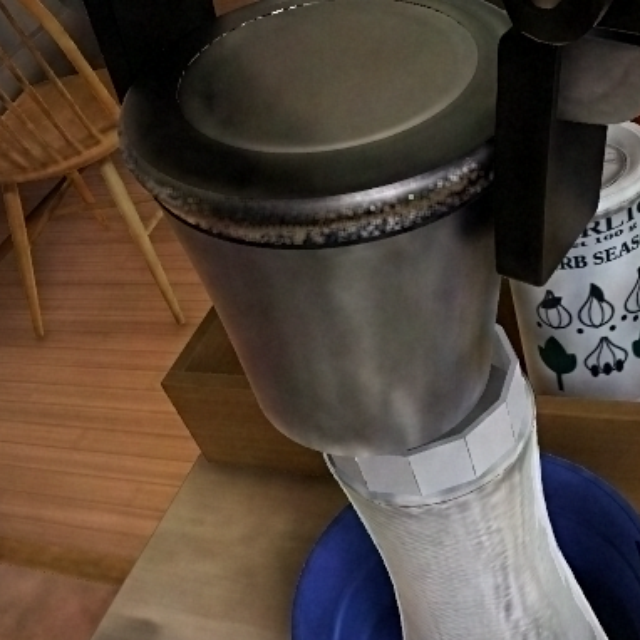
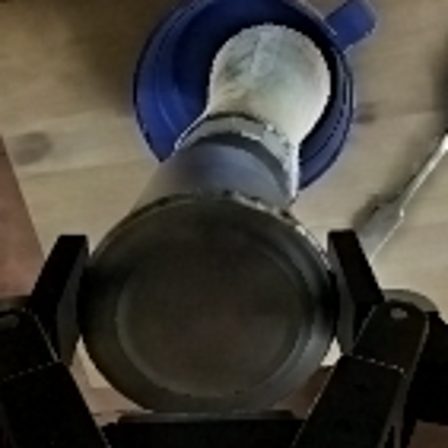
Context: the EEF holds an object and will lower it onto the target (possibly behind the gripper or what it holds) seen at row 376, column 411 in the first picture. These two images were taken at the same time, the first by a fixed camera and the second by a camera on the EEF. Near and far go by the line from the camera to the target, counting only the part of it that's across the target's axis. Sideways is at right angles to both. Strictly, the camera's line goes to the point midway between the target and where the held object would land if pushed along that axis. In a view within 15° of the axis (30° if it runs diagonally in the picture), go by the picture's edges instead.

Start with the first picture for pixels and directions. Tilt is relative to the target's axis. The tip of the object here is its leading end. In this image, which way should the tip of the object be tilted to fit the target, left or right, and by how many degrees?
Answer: Right, 8 degrees

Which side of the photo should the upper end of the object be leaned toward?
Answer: The left.

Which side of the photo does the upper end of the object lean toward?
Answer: The right.

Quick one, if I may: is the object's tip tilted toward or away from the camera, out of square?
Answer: Away

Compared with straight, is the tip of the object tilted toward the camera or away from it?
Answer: The tip is tilted 6° away from the camera.

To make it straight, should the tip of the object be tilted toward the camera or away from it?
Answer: The tip should be tilted 6° toward the camera.

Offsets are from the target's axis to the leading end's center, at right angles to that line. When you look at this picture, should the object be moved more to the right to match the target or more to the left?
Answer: right

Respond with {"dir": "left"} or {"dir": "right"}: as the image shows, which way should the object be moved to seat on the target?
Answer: {"dir": "right"}
